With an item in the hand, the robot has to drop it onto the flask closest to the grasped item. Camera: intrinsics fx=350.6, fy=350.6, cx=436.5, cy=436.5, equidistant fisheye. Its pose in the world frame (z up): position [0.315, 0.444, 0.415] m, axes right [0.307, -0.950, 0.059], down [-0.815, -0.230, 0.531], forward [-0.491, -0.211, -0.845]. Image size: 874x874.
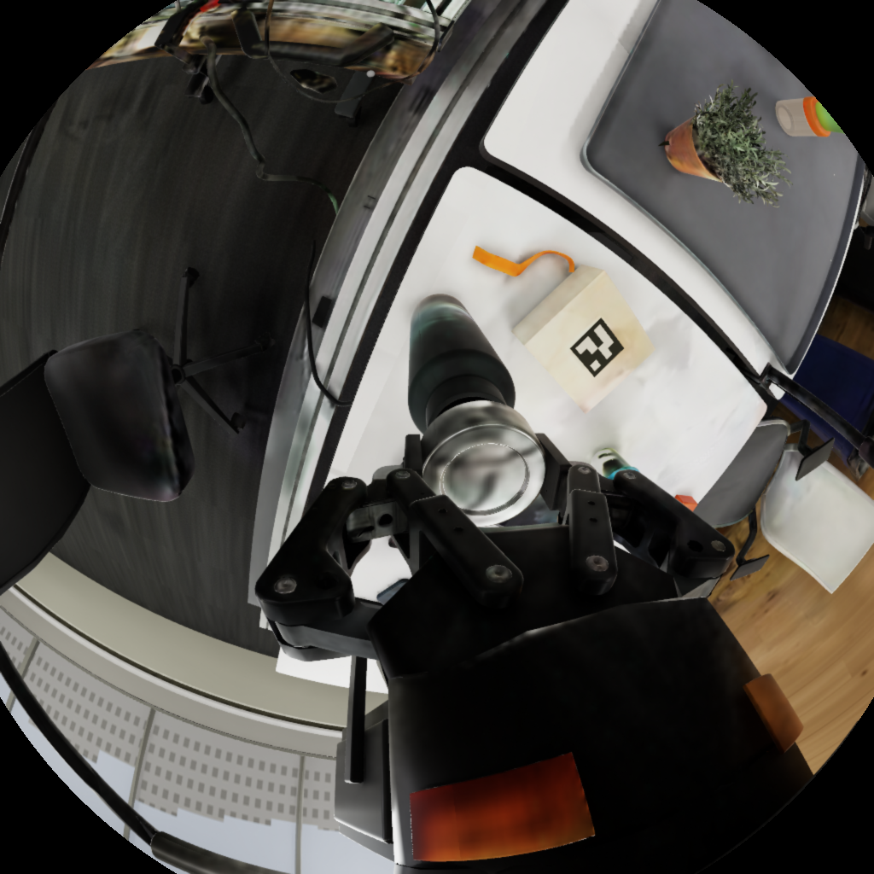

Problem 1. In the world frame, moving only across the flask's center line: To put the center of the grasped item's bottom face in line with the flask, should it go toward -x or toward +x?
-x
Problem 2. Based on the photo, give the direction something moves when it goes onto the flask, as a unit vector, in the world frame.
[0.00, 0.00, -1.00]
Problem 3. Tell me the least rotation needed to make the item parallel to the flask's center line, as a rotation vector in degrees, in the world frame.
[0, -2, 0]
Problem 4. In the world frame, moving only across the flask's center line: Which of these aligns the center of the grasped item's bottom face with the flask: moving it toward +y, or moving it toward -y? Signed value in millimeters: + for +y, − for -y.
-2.8
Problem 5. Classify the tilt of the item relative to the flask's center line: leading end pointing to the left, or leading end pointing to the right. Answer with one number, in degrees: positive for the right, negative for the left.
-1
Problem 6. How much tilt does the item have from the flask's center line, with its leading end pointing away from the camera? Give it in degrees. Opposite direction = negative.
1
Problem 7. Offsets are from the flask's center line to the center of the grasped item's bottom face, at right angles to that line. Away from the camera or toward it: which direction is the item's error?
Toward the camera.
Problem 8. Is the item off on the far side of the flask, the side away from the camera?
No
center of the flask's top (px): (471, 431)
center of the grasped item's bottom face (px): (477, 454)
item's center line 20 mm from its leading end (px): (484, 479)
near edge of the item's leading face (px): (463, 402)
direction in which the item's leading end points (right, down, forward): [-0.07, -0.51, 0.86]
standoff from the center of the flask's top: 28.7 mm
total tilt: 2°
